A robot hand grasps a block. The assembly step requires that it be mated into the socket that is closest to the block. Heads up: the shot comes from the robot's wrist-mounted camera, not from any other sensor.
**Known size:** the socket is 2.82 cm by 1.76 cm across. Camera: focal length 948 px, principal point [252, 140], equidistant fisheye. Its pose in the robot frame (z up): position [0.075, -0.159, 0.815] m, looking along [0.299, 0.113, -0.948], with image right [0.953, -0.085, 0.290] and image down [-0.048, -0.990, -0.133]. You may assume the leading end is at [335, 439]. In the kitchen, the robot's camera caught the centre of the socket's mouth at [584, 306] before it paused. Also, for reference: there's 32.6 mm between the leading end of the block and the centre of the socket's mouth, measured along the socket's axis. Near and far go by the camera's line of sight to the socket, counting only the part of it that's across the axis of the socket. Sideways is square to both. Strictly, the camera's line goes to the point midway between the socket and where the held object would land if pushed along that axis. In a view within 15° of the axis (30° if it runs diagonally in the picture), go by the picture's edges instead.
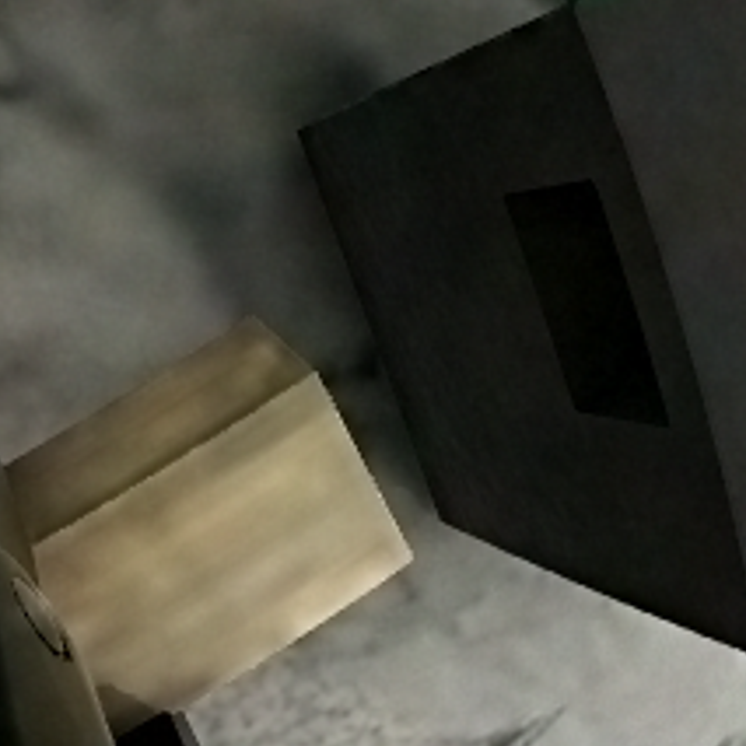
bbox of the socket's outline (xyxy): [502, 178, 671, 428]
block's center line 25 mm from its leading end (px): [111, 580]
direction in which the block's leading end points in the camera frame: [0.84, -0.49, 0.24]
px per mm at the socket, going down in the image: 9.0
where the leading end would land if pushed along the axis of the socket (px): [593, 304]

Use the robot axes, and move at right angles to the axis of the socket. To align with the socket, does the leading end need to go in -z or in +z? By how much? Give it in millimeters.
-z, 2 mm

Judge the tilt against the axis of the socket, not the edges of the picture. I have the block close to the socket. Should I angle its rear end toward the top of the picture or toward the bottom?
Top

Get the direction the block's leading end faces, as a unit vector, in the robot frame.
[0.89, 0.45, 0.08]

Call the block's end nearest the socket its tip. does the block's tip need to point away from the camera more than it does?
yes

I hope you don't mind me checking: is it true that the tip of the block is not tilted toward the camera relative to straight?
No

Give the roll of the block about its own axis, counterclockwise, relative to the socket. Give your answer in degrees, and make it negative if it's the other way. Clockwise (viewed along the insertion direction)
-17.8

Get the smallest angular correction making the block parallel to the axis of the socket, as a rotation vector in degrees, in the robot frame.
[-1, 4, -10]

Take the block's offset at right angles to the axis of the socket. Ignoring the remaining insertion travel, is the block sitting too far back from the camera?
No.

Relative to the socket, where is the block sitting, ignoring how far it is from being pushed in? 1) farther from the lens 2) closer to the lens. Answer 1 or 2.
2

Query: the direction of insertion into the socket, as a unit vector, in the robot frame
[0.96, 0.28, 0.00]
